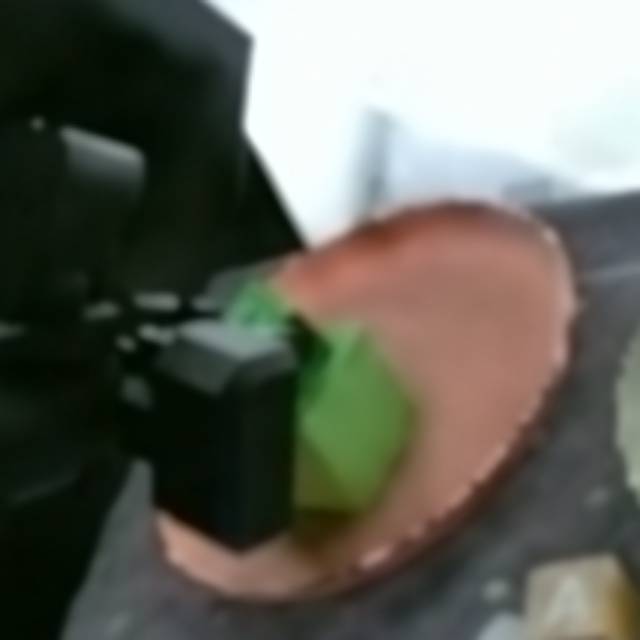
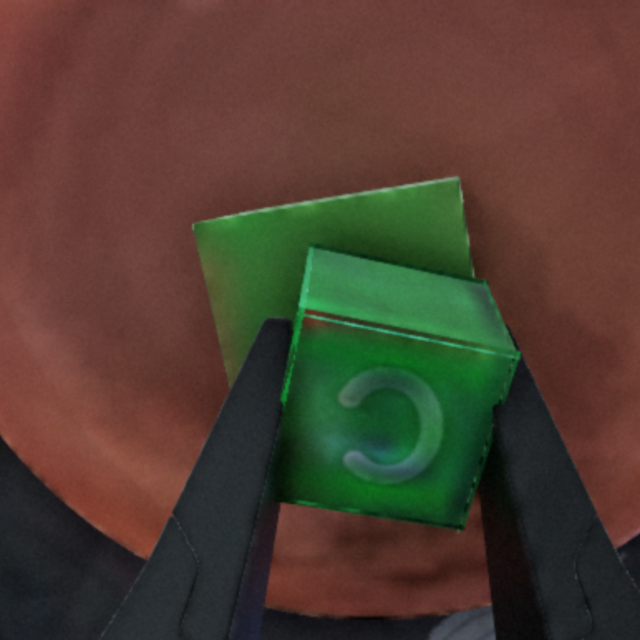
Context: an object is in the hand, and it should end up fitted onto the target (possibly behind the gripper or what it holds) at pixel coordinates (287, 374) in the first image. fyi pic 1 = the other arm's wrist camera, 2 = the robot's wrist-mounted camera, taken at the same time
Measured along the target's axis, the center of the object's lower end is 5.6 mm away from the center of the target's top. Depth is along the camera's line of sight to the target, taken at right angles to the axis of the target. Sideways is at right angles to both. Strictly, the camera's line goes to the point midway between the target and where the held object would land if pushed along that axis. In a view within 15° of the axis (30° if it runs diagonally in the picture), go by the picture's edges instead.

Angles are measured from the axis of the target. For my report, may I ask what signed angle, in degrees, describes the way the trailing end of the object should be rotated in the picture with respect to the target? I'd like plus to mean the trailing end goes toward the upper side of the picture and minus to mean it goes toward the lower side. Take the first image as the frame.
+6°

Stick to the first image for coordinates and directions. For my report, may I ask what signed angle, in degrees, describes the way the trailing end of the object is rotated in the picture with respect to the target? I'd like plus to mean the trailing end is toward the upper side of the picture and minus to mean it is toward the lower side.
-6°

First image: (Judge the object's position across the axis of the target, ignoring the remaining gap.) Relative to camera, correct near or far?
Far

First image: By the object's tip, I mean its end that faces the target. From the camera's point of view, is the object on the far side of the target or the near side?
The near side

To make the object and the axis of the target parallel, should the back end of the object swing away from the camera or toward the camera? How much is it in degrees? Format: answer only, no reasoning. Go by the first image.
away, 9 degrees

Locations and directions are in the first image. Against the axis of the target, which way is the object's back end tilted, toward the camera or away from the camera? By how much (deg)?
toward, 9 degrees

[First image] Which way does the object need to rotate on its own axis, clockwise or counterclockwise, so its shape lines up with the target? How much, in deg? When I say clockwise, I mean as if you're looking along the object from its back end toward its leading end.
counterclockwise, 23 degrees
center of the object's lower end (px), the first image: [290, 367]
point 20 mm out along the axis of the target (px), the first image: [261, 340]
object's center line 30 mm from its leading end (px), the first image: [248, 328]
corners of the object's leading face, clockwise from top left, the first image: [294, 317], [339, 351], [286, 420], [242, 384]
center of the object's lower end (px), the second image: [381, 341]
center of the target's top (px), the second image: [348, 333]
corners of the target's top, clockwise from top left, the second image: [189, 222], [459, 178], [498, 437], [248, 473]
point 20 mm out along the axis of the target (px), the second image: [334, 361]
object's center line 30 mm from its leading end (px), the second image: [387, 423]
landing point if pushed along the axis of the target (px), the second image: [383, 334]
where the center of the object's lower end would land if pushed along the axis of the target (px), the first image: [297, 377]

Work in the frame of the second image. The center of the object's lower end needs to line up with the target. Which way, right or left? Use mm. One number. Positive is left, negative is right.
6.6

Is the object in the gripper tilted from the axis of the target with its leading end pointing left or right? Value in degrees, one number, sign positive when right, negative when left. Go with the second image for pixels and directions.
-6

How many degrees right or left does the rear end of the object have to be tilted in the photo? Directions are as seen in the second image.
6° left.

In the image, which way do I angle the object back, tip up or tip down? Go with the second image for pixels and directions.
Tip down
